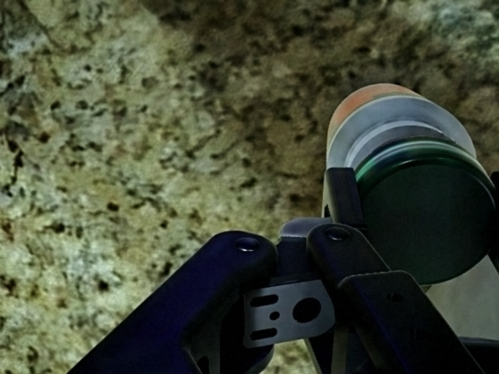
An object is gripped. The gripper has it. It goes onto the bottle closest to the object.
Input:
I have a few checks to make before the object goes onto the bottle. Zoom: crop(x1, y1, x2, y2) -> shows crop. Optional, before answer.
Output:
crop(269, 90, 499, 320)
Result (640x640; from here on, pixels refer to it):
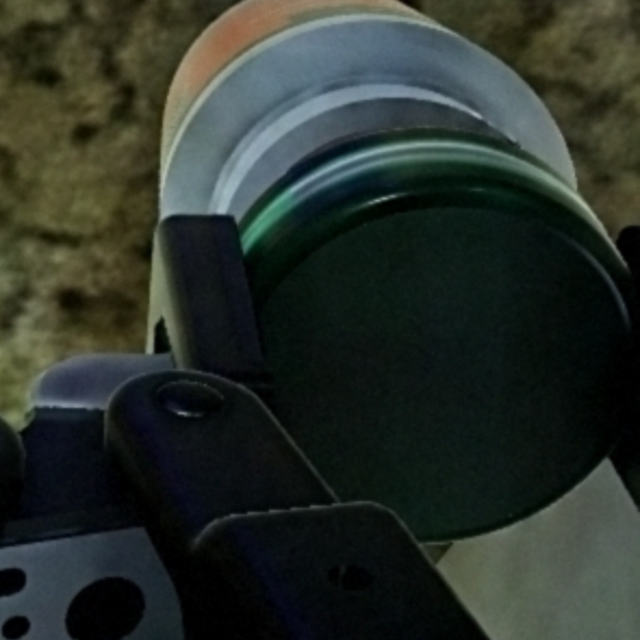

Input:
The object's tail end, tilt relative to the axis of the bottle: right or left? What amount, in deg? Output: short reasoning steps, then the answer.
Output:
Leading end at (406, 308)
10 mm back along its center line: (424, 358)
If it were straight, that would be at (420, 335)
The difference has a component of 5.8 px right
At about 10.83 px/mm, that's 5.8 / 10.83 = 0.5 mm
Its tail end leans asin(0.5 / 10) = 3° that way, so its leading end points left
Final answer: 3° right

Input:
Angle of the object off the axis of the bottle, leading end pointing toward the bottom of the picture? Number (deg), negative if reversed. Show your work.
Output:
Leading end at (406, 308)
10 mm back along its center line: (424, 358)
If it were straight, that would be at (420, 335)
The difference has a component of 23.6 px toward the bottom of the picture
At about 10.17 px/mm, that's 23.6 / 10.17 = 2.3 mm
Its tail end leans asin(2.3 / 10) = 13° that way, so its leading end points toward the top of the picture
Final answer: -13

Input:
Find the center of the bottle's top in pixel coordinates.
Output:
(387, 266)

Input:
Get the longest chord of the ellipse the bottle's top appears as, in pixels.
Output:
352

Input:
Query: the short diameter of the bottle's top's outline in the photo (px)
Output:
326

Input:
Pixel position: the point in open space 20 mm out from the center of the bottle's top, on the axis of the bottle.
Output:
(413, 311)

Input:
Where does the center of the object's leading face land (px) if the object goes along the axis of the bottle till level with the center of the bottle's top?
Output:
(384, 268)
